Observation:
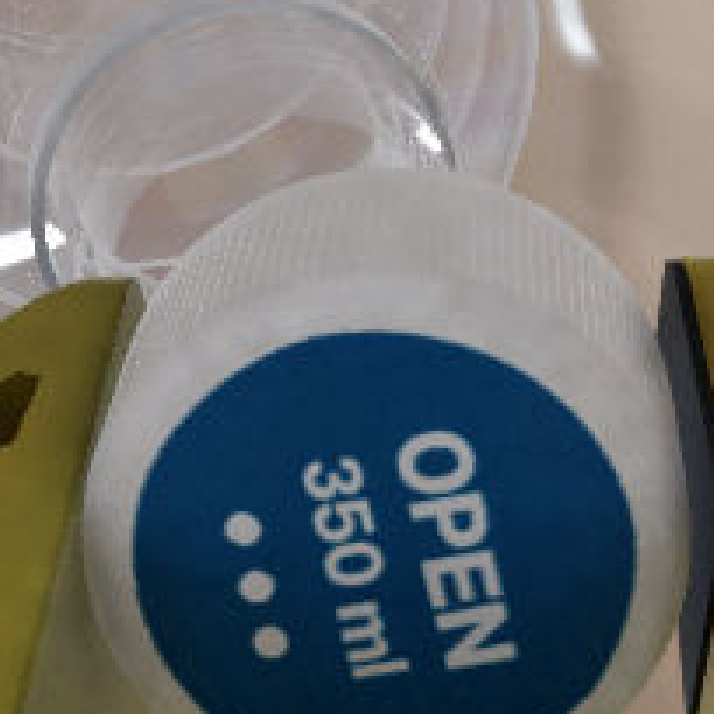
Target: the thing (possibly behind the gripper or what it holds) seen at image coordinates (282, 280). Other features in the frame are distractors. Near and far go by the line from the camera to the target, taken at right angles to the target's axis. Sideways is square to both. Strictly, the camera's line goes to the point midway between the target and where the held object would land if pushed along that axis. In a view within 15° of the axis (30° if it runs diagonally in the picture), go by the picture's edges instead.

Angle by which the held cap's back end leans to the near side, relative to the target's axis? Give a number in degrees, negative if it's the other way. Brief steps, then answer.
Leading end at (396, 425)
10 mm back along its center line: (389, 514)
If it were straight, that would be at (441, 516)
The difference has a component of 20.5 px to the near side
At about 16.8 px/mm, that's 20.5 / 16.8 = 1.2 mm
Its back end leans asin(1.2 / 10) = 7° that way, so its leading end points to the far side
=> 7
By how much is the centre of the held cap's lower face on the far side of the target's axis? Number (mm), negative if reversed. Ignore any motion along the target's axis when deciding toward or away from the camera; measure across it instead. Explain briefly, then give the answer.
Leading end at (396, 425), target at (282, 280)
Gap along the axis ≈ 20.2 mm
Pushed straight on, it lands at (324, 280)
Its miss has a component of 18.7 px to the far side
Scale that way ≈ 13.97 px/mm
Offset = 18.7 / 13.97 = 1.3 mm
=> 1.3
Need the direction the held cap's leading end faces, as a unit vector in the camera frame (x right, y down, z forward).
[0.01, -0.29, 0.96]
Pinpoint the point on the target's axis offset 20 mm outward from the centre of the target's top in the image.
(346, 423)
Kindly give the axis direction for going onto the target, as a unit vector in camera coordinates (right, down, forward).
[-0.25, -0.31, 0.92]
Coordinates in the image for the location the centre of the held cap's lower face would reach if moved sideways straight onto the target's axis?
(347, 425)
